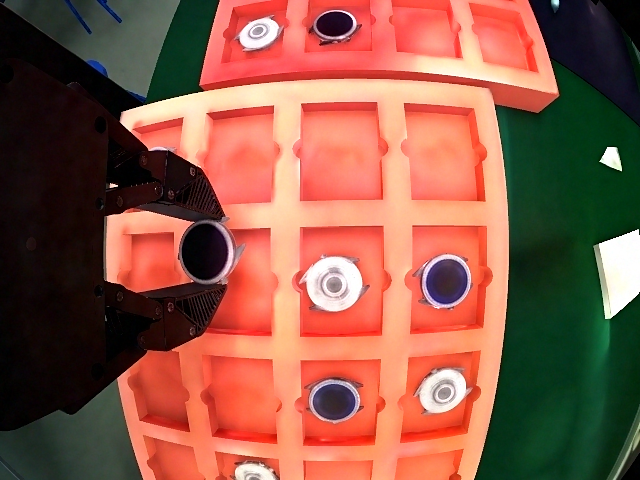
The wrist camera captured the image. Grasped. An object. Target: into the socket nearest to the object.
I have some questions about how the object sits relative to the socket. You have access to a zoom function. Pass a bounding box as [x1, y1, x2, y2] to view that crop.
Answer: [30, 90, 330, 390]
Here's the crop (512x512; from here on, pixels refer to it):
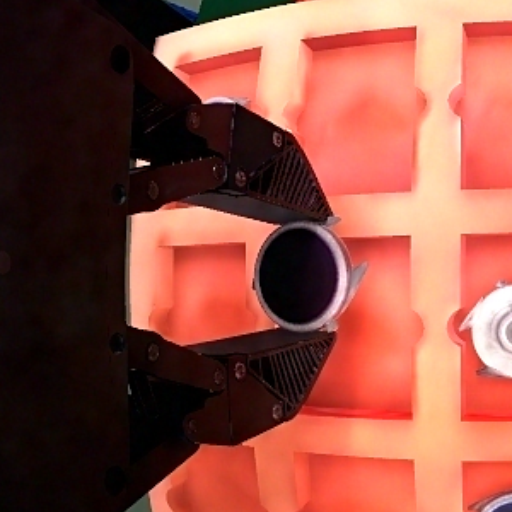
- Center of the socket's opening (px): (345, 329)
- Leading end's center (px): (309, 276)
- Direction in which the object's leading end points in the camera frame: [0.16, 0.05, 0.99]
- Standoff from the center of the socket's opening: 29.2 mm
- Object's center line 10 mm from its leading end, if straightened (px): (298, 276)
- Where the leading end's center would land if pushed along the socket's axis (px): (337, 275)
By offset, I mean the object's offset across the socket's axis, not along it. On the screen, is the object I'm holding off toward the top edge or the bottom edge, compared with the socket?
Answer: top
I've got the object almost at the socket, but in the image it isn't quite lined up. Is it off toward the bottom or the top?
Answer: top
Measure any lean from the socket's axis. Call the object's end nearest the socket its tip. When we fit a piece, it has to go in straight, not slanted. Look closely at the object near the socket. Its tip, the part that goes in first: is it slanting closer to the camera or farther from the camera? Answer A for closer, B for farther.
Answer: A
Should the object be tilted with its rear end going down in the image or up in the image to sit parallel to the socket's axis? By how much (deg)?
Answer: Down, 2.0°
